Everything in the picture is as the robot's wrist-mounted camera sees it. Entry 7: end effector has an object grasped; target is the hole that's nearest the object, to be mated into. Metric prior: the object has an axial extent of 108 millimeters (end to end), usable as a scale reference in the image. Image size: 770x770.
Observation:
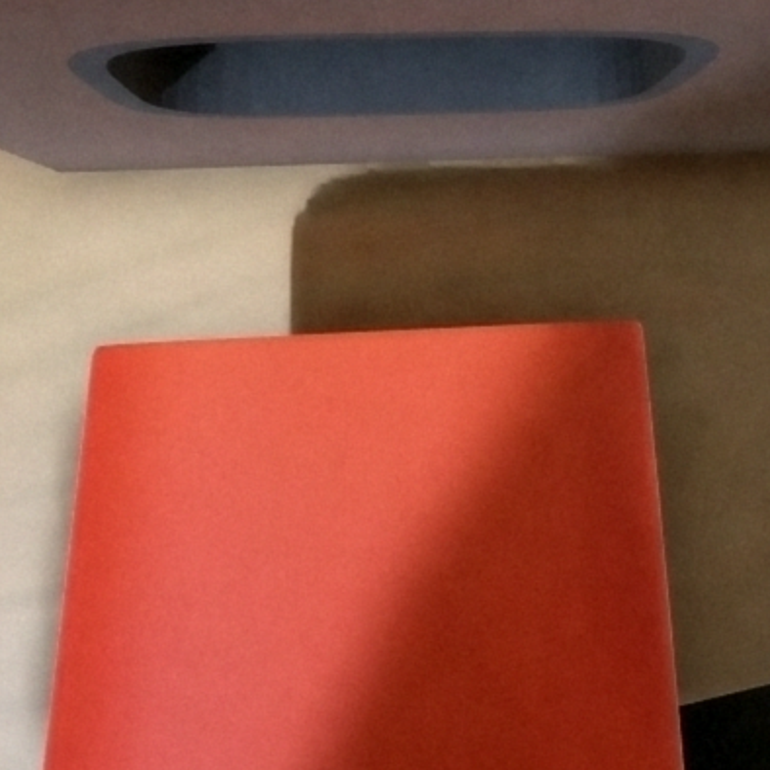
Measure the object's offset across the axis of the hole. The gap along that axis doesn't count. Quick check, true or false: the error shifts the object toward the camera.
False
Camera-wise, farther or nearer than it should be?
Farther
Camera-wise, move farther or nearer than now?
Nearer
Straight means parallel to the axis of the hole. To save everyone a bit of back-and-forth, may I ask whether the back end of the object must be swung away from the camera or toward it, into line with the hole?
Away
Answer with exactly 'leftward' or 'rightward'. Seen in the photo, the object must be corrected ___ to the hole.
rightward
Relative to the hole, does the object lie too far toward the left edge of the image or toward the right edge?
It lies too far toward the left edge.
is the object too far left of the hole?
yes
